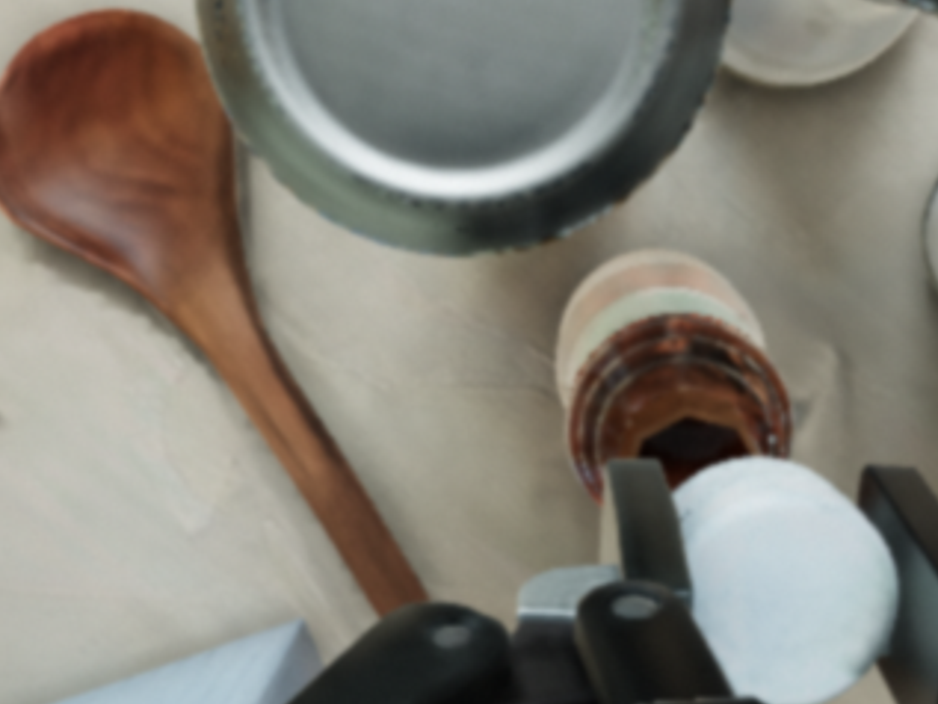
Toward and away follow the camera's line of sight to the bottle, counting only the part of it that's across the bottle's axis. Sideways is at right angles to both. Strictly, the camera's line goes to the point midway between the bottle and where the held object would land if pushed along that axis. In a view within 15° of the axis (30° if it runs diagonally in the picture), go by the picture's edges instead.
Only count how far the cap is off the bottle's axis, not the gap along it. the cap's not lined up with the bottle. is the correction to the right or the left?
to the left
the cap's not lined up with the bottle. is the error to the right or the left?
to the right
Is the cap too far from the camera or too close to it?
Too far from the camera, by 3 mm.
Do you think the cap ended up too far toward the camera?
No
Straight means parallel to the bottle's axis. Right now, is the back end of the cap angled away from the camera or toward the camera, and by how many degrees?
Toward the camera, 2 degrees
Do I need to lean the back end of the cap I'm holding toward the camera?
No.
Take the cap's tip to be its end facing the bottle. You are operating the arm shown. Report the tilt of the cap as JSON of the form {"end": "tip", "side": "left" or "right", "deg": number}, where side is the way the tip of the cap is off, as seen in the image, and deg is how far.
{"end": "tip", "side": "left", "deg": 5}
